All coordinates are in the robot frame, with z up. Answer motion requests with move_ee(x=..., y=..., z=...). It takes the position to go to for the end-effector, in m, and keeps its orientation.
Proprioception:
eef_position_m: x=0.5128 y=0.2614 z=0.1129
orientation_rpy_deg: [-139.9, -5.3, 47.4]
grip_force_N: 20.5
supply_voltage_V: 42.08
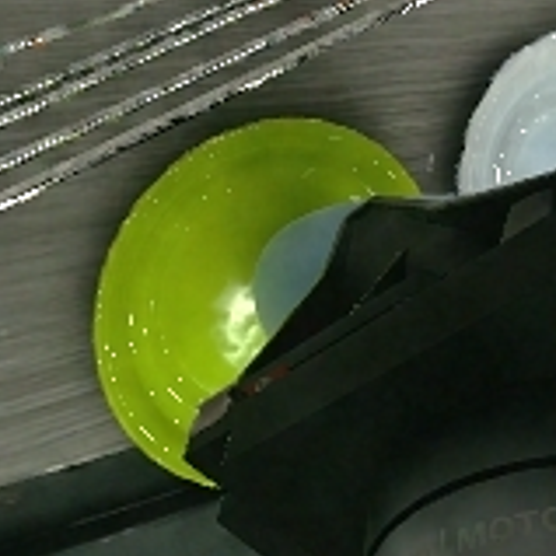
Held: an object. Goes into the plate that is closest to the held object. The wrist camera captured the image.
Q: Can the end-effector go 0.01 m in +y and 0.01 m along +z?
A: move_ee(x=0.5128, y=0.2714, z=0.1229)
